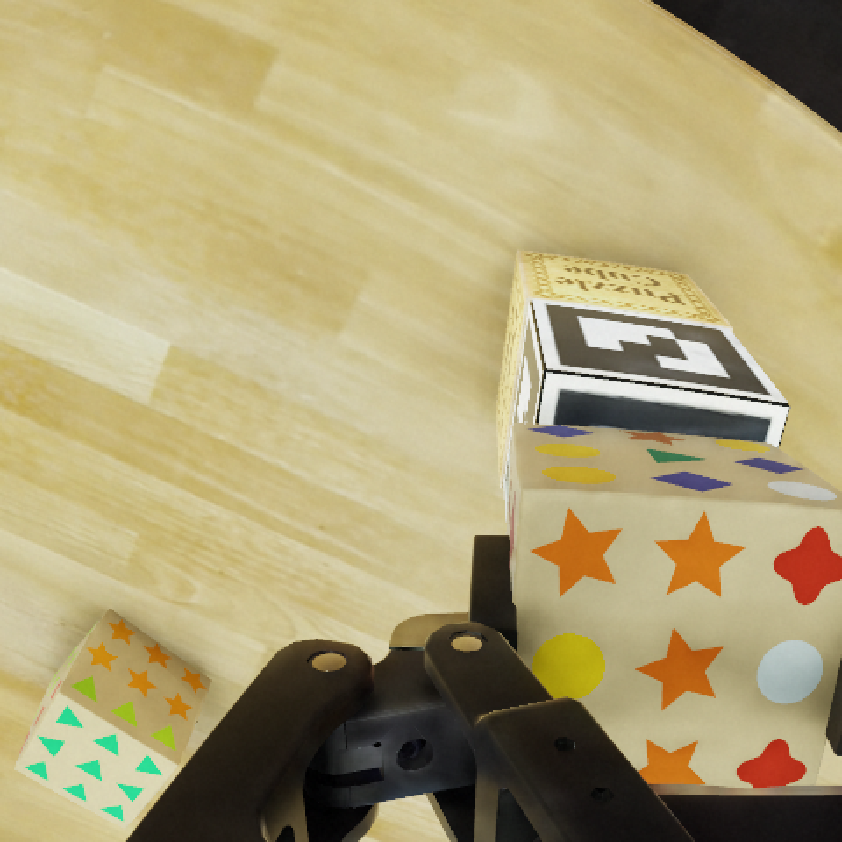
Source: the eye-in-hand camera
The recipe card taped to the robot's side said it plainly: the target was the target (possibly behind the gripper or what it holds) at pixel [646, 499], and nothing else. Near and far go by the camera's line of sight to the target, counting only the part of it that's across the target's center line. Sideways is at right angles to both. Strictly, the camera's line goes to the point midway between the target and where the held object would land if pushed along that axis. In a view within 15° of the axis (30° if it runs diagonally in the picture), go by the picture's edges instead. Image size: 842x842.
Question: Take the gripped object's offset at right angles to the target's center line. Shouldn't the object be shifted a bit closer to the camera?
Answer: Yes
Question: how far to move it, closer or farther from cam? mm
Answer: closer, 7 mm
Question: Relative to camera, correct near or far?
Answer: Near
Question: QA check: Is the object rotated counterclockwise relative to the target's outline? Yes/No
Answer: Yes
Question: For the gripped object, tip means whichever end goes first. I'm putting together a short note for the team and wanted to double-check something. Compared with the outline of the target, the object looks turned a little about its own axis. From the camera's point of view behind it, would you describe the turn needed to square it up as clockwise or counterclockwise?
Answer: Clockwise
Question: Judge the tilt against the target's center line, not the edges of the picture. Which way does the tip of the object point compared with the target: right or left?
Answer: Left
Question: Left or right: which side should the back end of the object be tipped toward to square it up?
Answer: Left
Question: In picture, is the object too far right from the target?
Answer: No
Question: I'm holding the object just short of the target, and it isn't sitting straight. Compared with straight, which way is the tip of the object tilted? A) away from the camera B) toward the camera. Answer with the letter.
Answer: A
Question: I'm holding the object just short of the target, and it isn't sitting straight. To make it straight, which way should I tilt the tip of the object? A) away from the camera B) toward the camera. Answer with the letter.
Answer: B
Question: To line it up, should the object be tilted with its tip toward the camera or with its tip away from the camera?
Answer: Tilt it 14° with its tip toward the camera.
